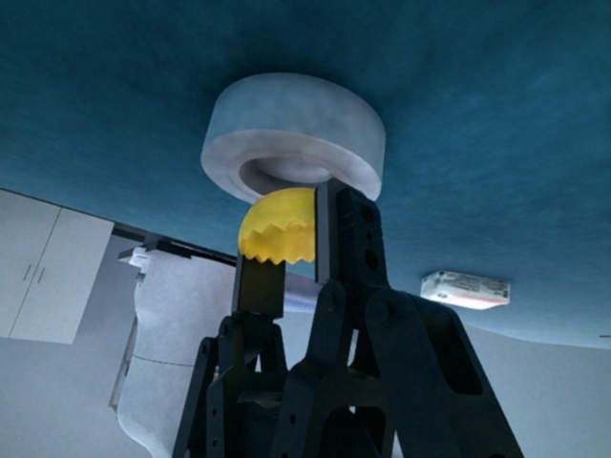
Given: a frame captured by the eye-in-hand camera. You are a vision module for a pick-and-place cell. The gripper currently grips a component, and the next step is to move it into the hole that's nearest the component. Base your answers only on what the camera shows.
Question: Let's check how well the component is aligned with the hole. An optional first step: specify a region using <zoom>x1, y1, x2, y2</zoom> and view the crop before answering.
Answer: <zoom>200, 70, 440, 310</zoom>
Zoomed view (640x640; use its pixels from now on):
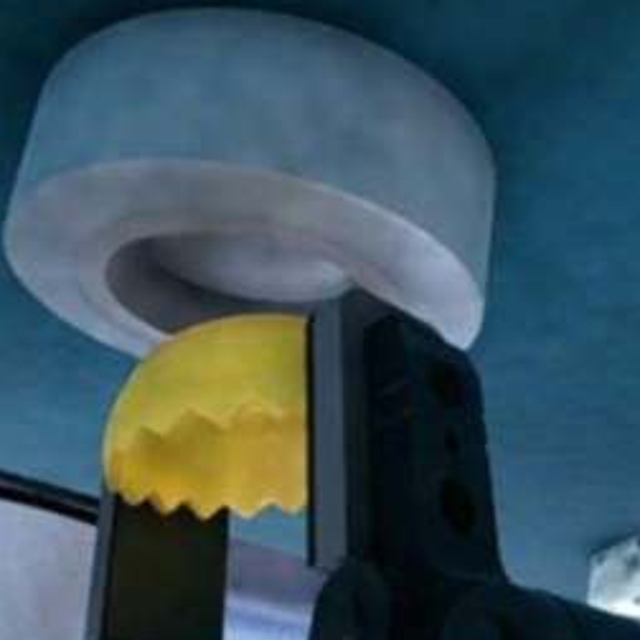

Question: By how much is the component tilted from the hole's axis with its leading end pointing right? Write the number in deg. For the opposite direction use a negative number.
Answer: -13.6

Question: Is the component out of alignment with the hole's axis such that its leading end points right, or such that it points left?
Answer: left

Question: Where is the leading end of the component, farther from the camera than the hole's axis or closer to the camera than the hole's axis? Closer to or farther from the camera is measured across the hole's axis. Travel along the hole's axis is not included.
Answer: closer

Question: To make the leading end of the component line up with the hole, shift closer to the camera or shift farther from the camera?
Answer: farther

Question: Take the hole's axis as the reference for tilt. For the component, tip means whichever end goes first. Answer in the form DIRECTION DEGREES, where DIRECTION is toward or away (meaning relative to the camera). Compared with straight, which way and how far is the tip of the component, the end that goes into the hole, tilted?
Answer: away 5.4

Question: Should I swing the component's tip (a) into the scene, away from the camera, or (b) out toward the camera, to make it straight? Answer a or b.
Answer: b

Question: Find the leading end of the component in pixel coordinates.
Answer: (252, 354)

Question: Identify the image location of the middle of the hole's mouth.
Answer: (241, 304)

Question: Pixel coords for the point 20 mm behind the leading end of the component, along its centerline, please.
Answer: (263, 472)

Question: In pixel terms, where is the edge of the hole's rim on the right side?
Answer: (376, 329)

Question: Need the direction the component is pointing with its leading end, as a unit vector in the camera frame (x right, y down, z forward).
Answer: [-0.09, -0.92, 0.37]

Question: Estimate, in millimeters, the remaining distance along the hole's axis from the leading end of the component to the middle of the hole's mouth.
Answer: 11.0 mm

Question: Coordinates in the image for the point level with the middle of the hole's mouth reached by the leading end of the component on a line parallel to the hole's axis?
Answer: (263, 292)
